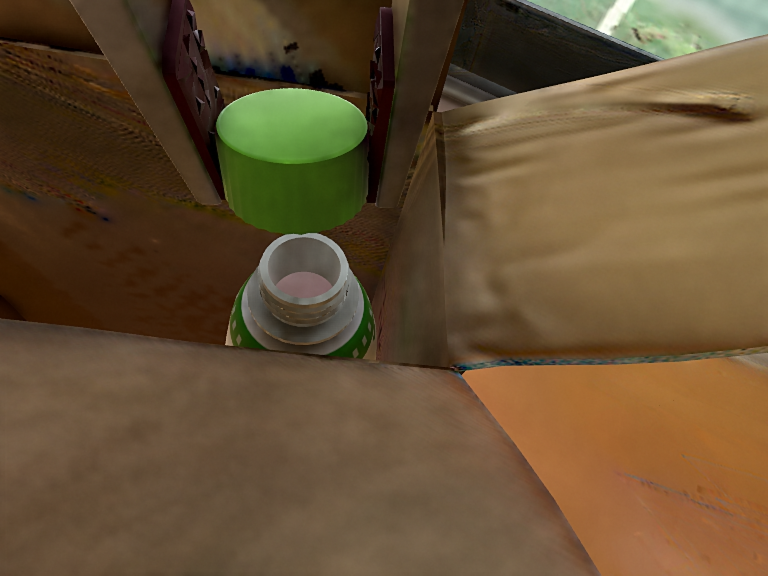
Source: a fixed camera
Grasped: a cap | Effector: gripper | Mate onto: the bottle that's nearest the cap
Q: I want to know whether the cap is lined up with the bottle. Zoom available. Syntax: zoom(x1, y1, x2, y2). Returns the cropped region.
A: zoom(180, 90, 440, 350)
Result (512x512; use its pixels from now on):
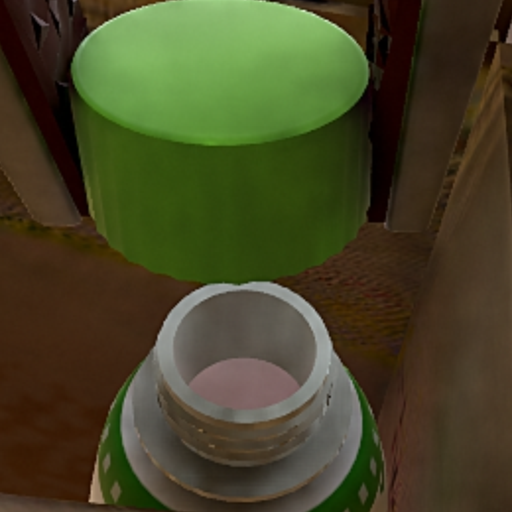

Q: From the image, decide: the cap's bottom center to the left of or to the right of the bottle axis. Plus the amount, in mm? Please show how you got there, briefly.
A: Bottom at (232, 193), bottle at (245, 347)
Gap along the axis ≈ 32.5 mm
Pushed straight on, it lands at (233, 347)
Its miss has a component of 12.6 px to the left
Scale that way ≈ 7.02 px/mm
Offset = 12.6 / 7.02 = 1.8 mm
So: 1.8 mm left

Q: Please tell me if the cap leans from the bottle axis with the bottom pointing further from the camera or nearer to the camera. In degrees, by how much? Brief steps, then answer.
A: If it were straight, the cap would be seen about 42° from end-on
It's seen about 54° from end-on
Its top leans 54 - 42 = 12° further from the camera, so its bottom points nearer to the camera
So: 12° nearer

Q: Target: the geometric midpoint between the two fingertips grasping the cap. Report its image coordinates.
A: (237, 162)

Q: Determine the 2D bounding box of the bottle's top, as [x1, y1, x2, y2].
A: [157, 278, 330, 422]

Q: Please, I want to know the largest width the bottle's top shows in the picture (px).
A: 174

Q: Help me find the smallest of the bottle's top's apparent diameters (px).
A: 142

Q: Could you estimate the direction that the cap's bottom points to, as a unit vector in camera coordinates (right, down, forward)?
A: [-0.08, 0.67, 0.74]

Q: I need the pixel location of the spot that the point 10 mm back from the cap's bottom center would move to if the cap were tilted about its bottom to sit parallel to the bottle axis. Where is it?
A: (232, 129)

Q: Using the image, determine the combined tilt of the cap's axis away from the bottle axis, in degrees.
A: 13
